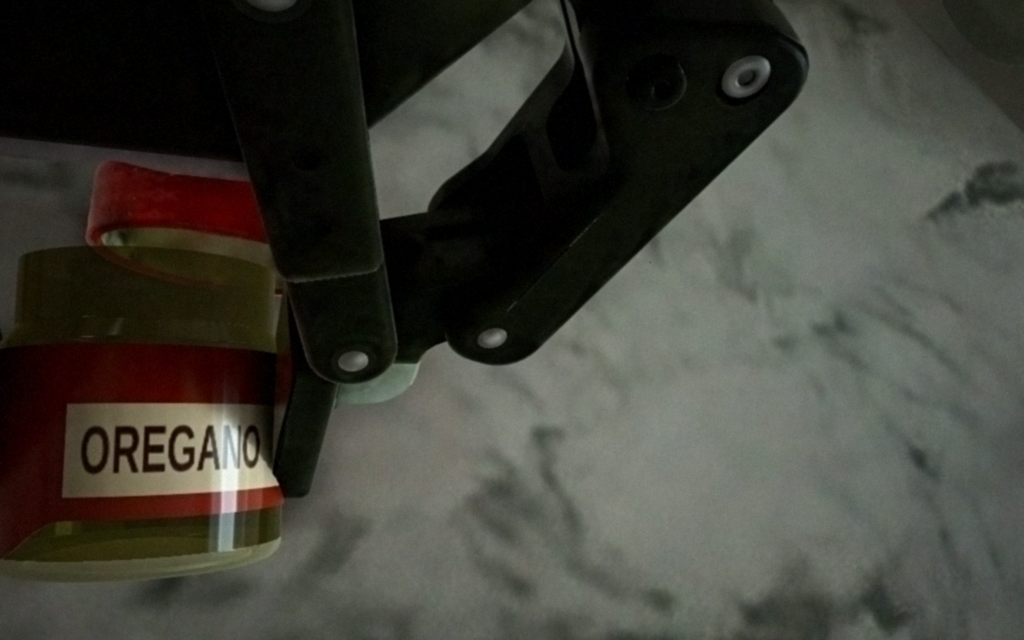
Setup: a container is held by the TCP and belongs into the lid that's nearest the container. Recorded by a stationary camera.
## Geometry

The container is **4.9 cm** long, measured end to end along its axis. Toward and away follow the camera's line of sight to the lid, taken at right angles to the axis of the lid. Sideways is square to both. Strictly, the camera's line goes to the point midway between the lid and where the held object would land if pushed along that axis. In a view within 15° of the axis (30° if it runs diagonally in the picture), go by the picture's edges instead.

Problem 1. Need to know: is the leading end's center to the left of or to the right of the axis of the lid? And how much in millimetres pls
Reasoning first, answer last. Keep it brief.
Leading end at (153, 270), lid at (220, 264)
Gap along the axis ≈ 3.3 mm
Pushed straight in, it lands at (156, 252)
Its miss has a component of 64.9 px left
Scale that way ≈ 6.13 px/mm
Offset = 64.9 / 6.13 = 10.6 mm
=> 10.6 mm left
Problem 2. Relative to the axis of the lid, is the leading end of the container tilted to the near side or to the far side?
near side
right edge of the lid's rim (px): (334, 283)
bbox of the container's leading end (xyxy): [18, 244, 275, 290]
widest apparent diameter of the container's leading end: 258 px
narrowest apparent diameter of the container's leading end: 44 px
